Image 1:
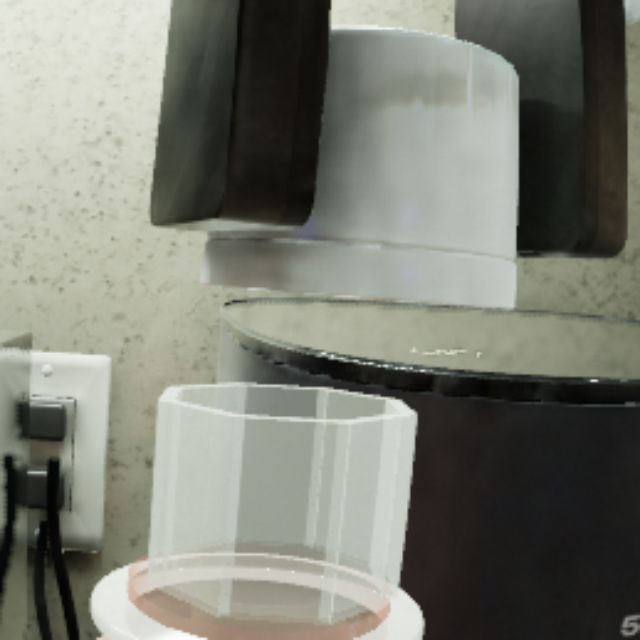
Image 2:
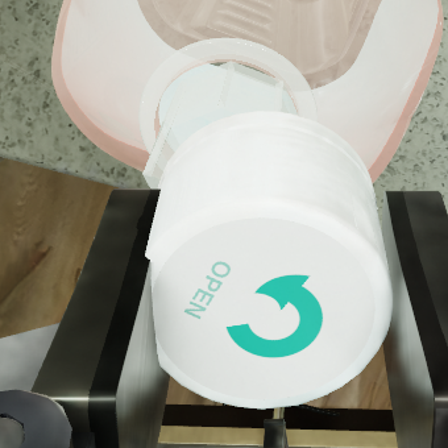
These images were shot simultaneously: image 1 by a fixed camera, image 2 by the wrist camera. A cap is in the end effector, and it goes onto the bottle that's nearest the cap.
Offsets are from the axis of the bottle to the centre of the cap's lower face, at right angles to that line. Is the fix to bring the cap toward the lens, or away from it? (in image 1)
Toward the lens, 3 mm.
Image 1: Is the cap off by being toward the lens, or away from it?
Away from the lens, 3 mm.
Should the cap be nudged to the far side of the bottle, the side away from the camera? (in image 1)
No
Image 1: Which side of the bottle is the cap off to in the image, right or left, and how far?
Right, 6 mm
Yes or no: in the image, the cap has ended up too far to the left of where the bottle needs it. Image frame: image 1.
No
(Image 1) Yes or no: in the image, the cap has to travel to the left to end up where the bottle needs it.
Yes
